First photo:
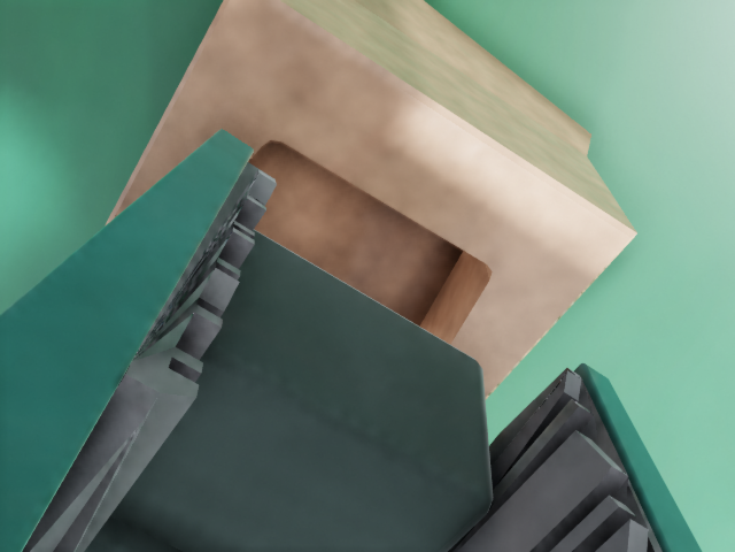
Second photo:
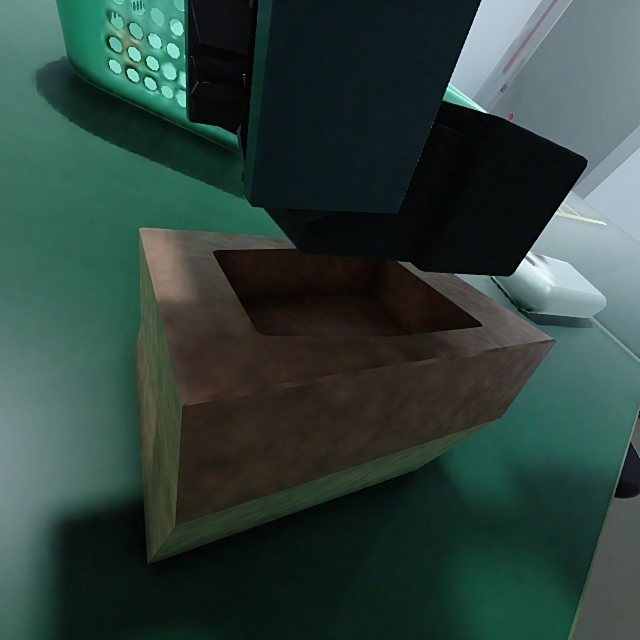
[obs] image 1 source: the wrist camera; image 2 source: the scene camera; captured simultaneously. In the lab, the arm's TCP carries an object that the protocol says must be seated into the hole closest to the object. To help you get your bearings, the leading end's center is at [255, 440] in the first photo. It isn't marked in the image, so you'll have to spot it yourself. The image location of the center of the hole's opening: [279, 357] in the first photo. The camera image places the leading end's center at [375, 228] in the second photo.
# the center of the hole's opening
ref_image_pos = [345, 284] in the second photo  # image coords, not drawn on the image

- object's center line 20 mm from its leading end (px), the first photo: [222, 549]
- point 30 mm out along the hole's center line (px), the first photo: [255, 493]
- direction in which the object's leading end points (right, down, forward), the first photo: [0.08, -0.49, 0.87]
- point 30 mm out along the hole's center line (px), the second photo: [381, 171]
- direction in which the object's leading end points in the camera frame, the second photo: [-0.30, 0.79, 0.53]
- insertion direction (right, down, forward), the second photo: [-0.24, 0.83, 0.50]
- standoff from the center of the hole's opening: 16.4 mm
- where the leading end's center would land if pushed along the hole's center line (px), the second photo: [356, 284]
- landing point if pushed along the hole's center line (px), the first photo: [268, 372]
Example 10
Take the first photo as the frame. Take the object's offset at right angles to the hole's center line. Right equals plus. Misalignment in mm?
-1.3 mm
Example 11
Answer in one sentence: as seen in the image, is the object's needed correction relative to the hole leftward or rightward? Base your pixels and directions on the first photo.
Its needed correction is rightward.
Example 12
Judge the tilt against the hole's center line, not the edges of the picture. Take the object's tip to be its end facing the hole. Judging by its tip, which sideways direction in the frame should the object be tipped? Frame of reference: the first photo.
Left
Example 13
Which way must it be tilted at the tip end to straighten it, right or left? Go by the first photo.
left
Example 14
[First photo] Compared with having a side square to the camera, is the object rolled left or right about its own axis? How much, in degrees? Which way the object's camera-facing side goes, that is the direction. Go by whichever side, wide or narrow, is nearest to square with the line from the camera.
right, 15.4°
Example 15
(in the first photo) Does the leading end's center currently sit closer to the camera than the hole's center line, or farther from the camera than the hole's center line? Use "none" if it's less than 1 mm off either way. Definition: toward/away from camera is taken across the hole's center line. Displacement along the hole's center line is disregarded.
farther
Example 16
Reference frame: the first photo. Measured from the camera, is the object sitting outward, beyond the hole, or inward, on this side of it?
Outward
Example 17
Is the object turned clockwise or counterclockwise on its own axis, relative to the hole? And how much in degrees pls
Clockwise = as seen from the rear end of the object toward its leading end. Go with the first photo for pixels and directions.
counterclockwise, 0.4°
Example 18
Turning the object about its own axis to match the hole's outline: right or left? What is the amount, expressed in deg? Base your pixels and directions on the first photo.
right, 0.4°
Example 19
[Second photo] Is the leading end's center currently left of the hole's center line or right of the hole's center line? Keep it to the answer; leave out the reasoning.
right
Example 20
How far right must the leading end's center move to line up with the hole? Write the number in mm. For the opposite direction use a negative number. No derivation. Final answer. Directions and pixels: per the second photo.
-2.9
